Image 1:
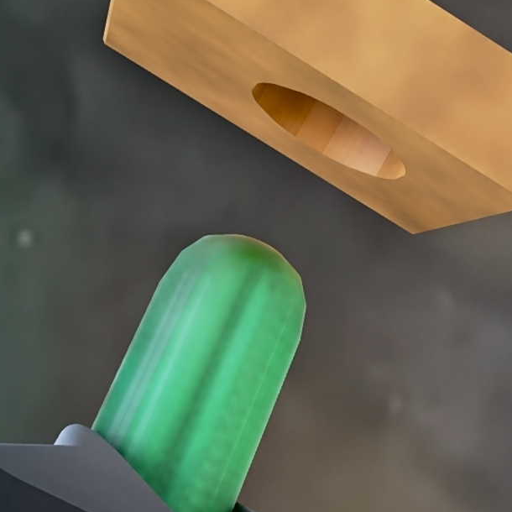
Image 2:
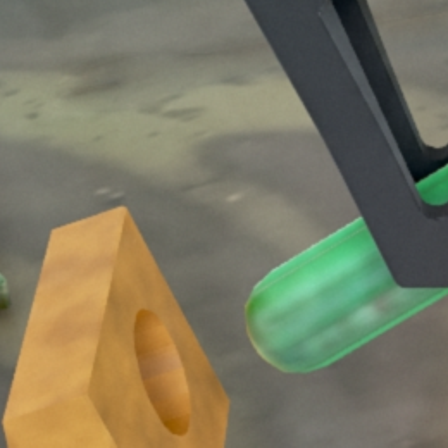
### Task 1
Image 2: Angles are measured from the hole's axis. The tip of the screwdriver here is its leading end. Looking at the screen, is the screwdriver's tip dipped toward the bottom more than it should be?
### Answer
Yes

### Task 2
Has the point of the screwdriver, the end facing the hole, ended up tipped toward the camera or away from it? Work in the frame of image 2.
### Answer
Away from it

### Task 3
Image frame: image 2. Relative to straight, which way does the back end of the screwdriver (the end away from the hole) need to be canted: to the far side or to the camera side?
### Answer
Far side

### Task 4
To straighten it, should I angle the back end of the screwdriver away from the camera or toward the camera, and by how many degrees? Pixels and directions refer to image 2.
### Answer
Away from the camera, 2 degrees
